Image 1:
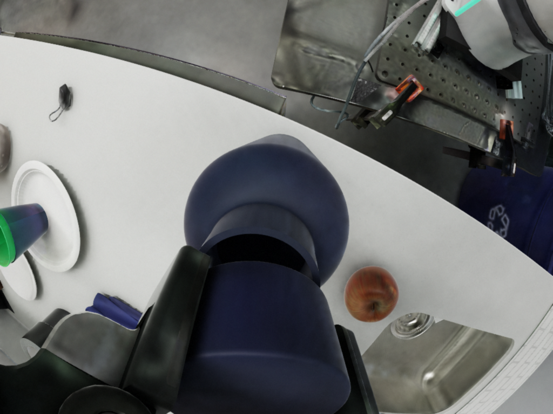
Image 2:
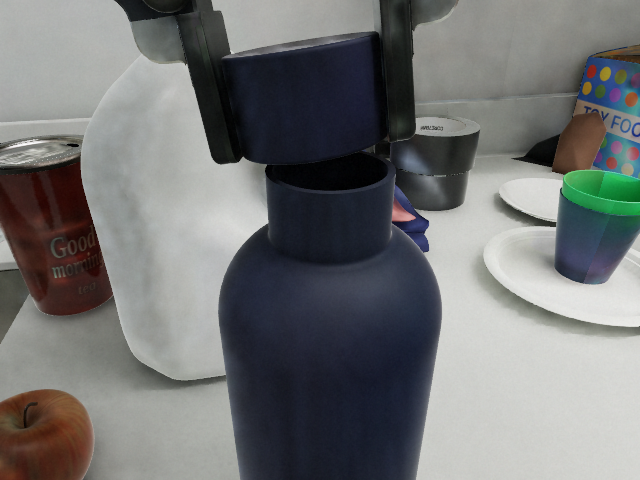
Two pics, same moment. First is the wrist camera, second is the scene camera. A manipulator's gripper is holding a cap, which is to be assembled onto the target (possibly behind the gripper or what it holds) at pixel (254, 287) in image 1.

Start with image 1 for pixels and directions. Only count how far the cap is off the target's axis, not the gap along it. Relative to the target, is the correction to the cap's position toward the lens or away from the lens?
Toward the lens
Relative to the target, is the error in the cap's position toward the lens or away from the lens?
Away from the lens
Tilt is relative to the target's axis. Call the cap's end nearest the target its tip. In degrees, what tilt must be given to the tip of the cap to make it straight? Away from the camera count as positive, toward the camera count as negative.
+5.7°
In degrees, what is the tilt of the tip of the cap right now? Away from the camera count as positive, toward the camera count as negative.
-5.7°
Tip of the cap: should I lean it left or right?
Right.
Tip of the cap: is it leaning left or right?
Left.
